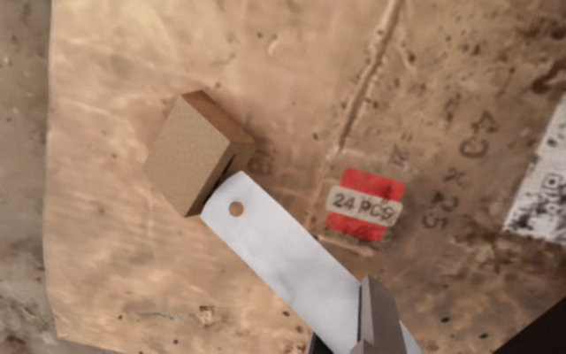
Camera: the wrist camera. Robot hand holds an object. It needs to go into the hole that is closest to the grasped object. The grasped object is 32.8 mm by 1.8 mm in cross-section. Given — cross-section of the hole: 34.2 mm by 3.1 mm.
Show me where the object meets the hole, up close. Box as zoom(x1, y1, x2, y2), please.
zoom(110, 64, 400, 354)
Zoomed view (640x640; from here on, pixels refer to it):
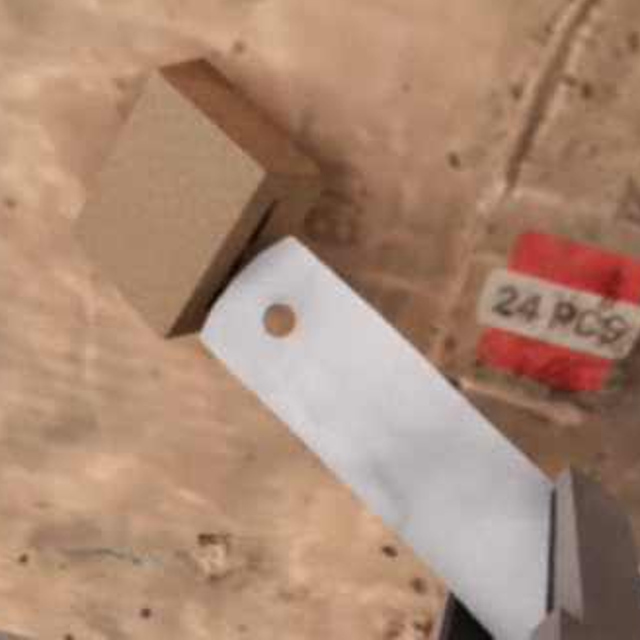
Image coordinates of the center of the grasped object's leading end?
(238, 276)
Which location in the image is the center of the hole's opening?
(241, 256)
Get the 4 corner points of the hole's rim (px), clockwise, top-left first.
(273, 199), (281, 199), (212, 308), (204, 310)
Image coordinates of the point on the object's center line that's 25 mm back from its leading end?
(311, 348)
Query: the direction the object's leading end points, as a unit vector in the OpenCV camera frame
[-0.72, -0.65, 0.24]
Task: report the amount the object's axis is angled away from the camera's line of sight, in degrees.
69
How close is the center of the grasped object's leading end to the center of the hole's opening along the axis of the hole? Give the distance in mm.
3.2 mm
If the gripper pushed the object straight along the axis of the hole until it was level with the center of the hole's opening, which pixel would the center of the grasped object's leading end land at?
(230, 268)
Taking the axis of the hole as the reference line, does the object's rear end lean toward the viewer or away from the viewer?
away
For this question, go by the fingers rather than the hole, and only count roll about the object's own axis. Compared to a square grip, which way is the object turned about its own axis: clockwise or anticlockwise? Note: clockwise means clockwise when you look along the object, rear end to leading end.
clockwise
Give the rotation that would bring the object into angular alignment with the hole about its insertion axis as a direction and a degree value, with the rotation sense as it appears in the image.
anticlockwise 21 deg
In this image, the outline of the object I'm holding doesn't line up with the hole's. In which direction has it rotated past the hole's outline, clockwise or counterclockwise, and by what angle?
Clockwise, 21°.
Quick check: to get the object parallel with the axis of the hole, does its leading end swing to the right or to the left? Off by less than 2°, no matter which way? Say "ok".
ok
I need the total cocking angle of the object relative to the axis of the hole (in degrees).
5
